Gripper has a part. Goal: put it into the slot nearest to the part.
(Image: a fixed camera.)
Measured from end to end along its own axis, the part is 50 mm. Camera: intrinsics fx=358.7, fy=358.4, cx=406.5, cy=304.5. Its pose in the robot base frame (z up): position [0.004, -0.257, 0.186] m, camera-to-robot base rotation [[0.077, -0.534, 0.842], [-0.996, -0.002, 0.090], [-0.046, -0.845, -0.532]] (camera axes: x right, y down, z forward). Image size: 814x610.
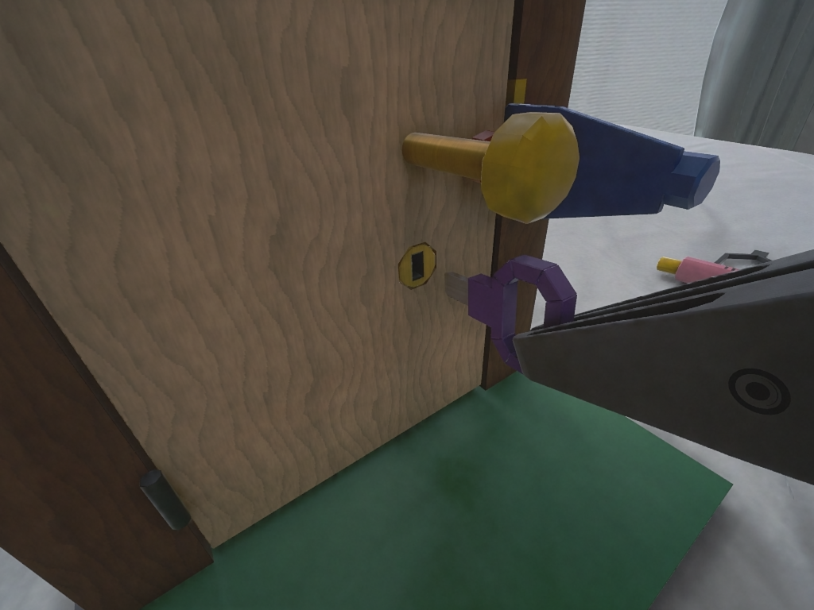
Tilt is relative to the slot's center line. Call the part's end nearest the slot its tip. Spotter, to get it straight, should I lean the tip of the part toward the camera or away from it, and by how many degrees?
Toward the camera, 5.7°

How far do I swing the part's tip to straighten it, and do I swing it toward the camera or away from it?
5.7°, toward the camera

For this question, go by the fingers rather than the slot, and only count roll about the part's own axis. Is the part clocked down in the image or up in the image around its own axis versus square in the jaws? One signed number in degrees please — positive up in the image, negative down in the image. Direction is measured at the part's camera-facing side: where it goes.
-0.5

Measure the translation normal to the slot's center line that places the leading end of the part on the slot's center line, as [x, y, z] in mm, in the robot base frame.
[-0.2, 0.3, -0.1]

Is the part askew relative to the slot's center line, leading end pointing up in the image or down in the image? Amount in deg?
4.3 deg down

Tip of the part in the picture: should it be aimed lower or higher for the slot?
higher

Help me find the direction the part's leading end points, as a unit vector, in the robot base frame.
[0.78, 0.61, -0.11]

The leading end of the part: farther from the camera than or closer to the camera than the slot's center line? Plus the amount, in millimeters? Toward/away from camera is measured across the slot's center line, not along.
0.2 mm farther

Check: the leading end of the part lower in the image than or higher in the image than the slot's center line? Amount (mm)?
0.3 mm higher

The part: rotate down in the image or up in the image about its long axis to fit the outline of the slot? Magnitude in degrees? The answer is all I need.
0.3 deg down

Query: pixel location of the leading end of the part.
(445, 281)

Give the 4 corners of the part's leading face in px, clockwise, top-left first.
(443, 272), (448, 270), (448, 291), (443, 293)

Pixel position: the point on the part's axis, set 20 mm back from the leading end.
(484, 299)

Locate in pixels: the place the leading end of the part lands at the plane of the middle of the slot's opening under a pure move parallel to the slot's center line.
(418, 265)

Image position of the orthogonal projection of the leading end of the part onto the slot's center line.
(445, 282)
